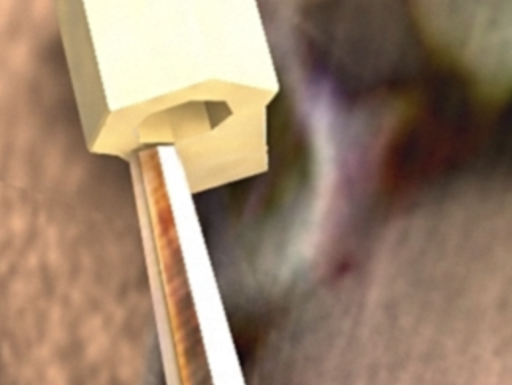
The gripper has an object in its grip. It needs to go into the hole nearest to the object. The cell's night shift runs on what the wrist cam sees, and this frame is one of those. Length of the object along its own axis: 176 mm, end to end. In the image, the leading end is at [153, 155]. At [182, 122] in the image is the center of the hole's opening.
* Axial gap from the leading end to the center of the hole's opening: 1.0 mm
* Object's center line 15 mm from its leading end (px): [181, 277]
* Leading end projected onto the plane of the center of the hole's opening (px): [151, 147]
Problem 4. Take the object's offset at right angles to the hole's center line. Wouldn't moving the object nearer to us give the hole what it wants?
Yes
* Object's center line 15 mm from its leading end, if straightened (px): [183, 276]
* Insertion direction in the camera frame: [-0.22, -0.95, 0.21]
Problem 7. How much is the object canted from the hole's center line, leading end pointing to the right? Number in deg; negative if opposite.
1
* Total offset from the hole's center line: 6.9 mm
